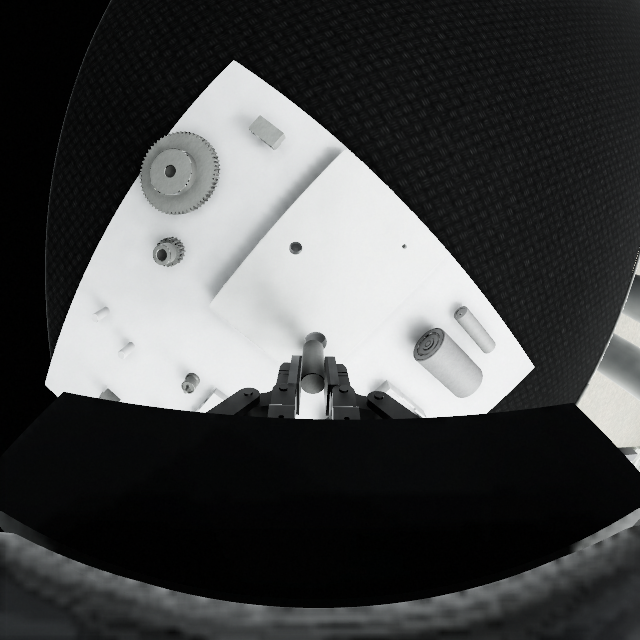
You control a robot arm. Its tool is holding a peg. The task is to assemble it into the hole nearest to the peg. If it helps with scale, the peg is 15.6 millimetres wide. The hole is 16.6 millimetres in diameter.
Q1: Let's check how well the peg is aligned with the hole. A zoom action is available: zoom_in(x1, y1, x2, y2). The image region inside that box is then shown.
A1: zoom_in(260, 310, 360, 410)
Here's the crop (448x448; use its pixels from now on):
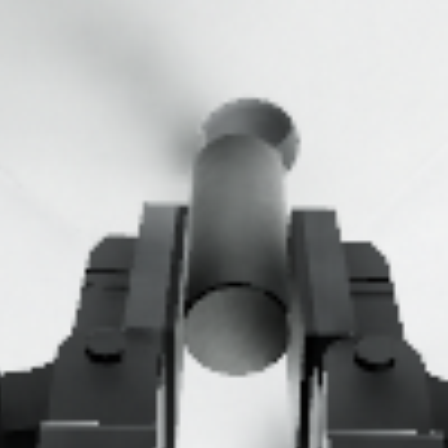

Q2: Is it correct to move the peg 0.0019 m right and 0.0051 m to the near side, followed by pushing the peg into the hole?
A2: Yes. It's already straight, so go ahead.
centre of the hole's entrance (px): [249, 144]
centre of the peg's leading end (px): [238, 174]
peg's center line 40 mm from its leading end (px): [237, 298]
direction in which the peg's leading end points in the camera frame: [-0.01, -0.36, 0.93]
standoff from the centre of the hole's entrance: 0.0009 m
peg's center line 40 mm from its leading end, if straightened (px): [239, 295]
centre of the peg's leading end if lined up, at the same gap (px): [249, 146]
